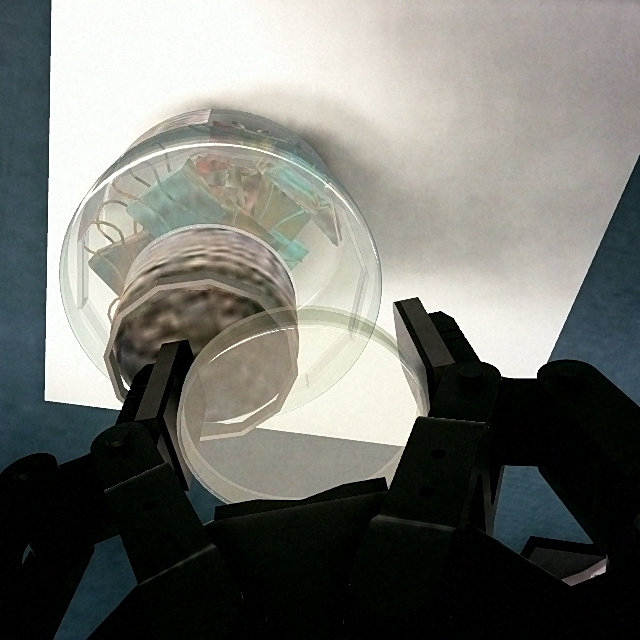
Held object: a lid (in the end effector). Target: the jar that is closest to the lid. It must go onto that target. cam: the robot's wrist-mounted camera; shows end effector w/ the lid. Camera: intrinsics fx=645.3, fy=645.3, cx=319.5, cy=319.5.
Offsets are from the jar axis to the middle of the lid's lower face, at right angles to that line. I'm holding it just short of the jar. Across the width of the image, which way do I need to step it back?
To the left.

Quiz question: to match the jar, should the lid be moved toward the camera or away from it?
Away from it

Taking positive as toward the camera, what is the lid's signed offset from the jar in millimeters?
+2.3 mm

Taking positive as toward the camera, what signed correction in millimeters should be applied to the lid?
-2.3 mm
